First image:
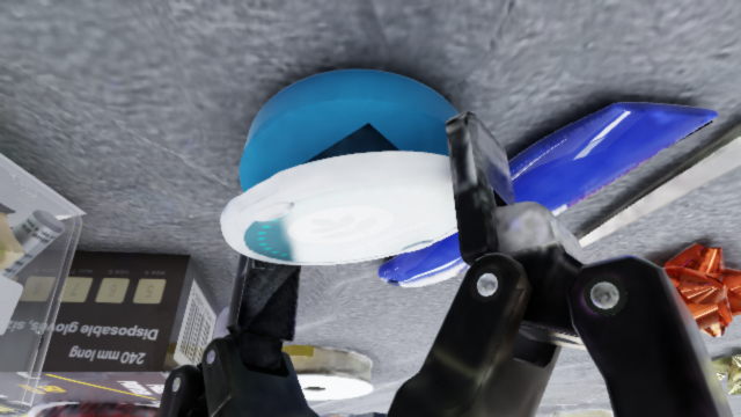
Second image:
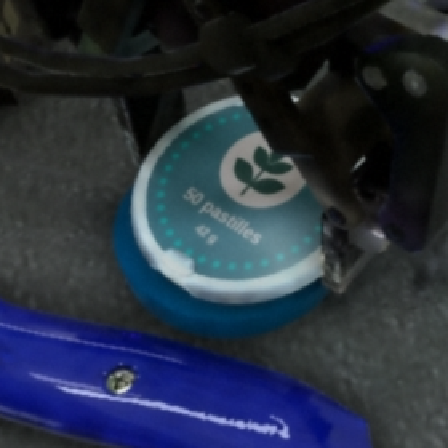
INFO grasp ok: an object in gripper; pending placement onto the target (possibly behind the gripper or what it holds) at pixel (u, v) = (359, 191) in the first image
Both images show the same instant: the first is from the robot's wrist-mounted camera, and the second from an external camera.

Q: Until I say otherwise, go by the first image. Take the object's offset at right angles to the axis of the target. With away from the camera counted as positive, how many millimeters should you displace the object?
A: 6.1 mm

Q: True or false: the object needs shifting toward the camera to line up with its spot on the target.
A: False

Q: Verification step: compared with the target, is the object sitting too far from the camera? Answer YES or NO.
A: NO

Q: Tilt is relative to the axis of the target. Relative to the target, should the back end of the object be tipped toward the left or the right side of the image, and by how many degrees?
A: Toward the left side, 9 degrees

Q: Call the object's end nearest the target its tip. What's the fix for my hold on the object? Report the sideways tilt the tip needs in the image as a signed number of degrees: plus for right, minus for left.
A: 9°

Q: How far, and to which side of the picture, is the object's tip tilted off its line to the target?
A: 9° to the left

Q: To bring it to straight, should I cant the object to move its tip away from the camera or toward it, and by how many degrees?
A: Tip away from the camera, 14°
